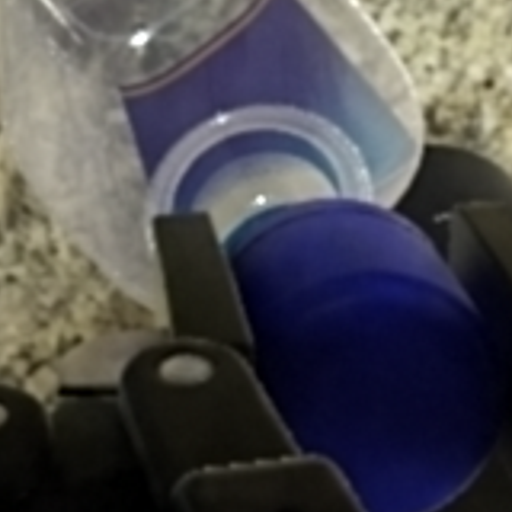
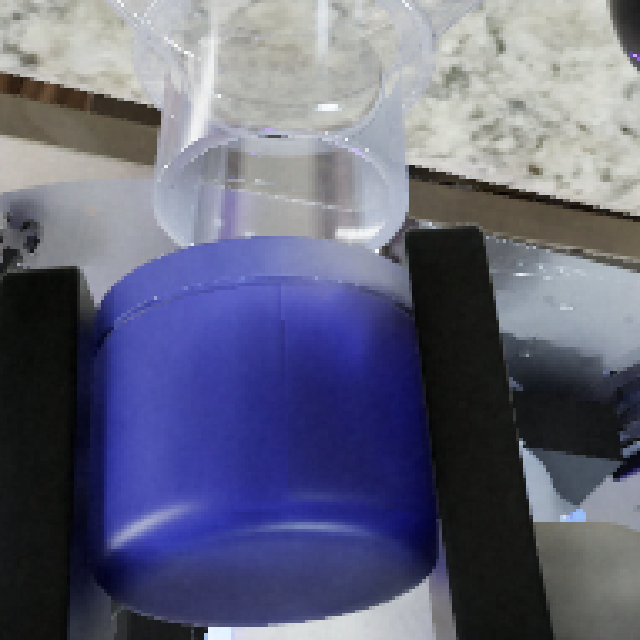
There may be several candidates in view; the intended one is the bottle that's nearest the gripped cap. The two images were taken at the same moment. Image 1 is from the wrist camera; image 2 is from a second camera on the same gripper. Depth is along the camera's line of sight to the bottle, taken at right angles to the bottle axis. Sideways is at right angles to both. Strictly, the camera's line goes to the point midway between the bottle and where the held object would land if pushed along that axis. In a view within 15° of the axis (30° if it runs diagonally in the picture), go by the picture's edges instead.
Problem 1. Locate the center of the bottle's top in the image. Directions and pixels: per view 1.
(291, 278)

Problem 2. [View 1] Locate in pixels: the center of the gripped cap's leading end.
(327, 315)

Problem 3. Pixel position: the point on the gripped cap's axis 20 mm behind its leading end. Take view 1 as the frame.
(365, 397)

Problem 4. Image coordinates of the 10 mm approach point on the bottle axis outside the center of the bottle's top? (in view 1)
(310, 318)

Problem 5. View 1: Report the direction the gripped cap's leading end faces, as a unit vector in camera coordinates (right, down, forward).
[-0.05, -0.22, 0.97]

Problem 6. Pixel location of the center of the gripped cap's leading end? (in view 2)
(262, 317)

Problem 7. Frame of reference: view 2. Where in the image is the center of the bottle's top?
(281, 204)

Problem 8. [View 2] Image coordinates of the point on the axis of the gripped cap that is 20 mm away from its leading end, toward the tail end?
(269, 540)

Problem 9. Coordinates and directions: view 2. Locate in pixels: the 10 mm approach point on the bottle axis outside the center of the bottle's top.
(278, 292)

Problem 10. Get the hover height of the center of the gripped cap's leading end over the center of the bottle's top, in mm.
11.8 mm

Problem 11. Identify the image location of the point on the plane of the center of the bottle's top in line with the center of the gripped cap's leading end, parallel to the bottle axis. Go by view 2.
(265, 212)

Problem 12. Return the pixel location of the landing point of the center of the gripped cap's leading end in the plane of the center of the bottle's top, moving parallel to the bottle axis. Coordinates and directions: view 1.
(303, 268)

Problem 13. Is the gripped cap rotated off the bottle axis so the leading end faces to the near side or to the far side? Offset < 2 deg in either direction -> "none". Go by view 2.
near side

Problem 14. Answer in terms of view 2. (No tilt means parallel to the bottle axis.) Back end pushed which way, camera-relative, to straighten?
Toward the camera.

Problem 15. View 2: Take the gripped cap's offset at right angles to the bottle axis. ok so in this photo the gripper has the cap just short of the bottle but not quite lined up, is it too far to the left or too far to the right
too far to the left

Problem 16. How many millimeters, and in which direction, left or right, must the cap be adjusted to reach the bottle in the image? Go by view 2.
1.5 mm, right
